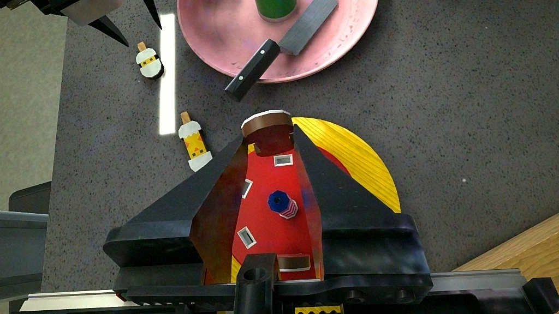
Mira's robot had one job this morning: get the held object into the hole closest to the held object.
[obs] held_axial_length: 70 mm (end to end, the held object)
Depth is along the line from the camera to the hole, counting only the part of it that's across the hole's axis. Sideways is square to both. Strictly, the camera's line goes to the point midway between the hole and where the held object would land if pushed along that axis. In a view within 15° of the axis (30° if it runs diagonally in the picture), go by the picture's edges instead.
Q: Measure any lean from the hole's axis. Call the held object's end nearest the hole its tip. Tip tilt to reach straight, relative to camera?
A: 2° toward the camera.
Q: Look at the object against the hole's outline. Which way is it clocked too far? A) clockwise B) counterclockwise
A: B
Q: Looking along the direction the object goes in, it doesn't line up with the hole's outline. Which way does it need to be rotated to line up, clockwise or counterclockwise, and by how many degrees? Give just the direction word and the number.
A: clockwise 9
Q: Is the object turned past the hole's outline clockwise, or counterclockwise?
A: counterclockwise
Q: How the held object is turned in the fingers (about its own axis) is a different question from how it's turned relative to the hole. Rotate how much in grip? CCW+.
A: -11°
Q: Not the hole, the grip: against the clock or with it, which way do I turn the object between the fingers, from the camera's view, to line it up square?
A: with
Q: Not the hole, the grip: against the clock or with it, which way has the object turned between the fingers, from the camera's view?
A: against
